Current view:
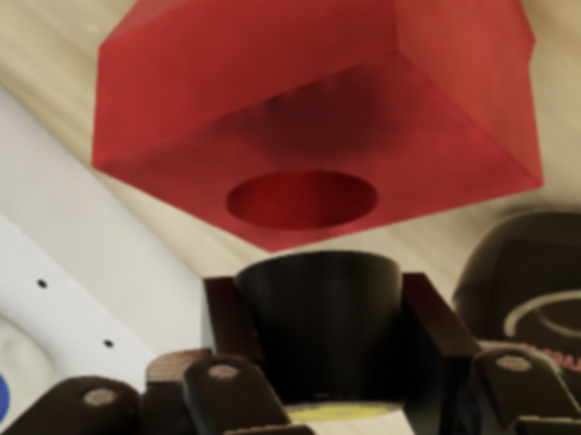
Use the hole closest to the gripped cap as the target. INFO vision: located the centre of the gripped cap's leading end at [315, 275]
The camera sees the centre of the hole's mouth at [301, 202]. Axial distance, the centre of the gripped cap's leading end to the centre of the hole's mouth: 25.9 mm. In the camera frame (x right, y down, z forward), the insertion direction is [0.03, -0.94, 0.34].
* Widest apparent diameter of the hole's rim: 154 px
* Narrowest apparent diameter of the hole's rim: 60 px
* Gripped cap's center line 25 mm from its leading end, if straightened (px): [319, 405]
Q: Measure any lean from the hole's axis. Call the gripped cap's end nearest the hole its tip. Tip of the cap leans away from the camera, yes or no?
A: No
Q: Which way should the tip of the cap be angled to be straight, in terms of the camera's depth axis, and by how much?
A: Away from the camera, 2.2°
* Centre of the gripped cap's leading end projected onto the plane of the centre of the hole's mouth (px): [311, 154]
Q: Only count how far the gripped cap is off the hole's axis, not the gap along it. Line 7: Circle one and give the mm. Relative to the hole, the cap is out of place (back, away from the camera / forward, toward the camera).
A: Forward, toward the camera, 24.2 mm
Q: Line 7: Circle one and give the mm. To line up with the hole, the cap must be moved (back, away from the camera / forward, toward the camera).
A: Back, away from the camera, 24.2 mm
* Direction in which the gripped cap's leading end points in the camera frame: [-0.03, -0.95, 0.32]
